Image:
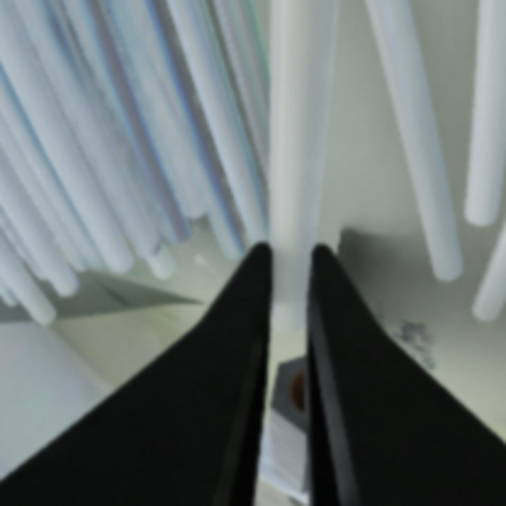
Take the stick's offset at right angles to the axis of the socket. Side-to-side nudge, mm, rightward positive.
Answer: 7 mm
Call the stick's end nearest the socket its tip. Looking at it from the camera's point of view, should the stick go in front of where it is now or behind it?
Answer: front
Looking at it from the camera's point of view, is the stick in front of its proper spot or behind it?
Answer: behind
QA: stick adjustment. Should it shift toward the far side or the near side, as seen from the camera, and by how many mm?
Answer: Near side, 6 mm
